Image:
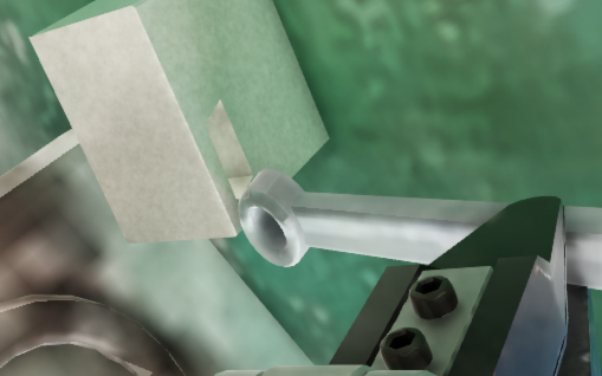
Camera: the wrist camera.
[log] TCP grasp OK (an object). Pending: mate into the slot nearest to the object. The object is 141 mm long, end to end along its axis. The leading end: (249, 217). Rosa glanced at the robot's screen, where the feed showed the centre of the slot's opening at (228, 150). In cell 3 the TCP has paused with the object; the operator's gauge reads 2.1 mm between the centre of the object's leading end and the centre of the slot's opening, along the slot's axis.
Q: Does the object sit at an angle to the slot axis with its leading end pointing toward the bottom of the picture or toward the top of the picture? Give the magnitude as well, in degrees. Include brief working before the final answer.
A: Leading end at (249, 217)
50 mm back along its center line: (425, 237)
If it were straight, that would be at (457, 200)
The difference has a component of 31.3 px toward the bottom of the picture
At about 5.62 px/mm, that's 31.3 / 5.62 = 5.6 mm
Its tail end leans asin(5.6 / 50) = 6° that way, so its leading end points toward the top of the picture
=> Up, 6°
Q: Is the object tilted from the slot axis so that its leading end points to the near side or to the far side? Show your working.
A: If it were straight, the object would be seen about 51° from end-on
It's seen about 39° from end-on
Its tail end leans 51 - 39 = 12° to the near side, so its leading end points to the far side
=> Far side
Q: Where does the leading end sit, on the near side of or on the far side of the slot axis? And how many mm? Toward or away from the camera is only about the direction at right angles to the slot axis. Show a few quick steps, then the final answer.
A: Leading end at (249, 217), slot at (228, 150)
Gap along the axis ≈ 2.1 mm
Pushed straight in, it lands at (241, 218)
Its miss has a component of 4.9 px to the far side
Scale that way ≈ 2.89 px/mm
Offset = 4.9 / 2.89 = 1.7 mm
=> Far side, 1.7 mm
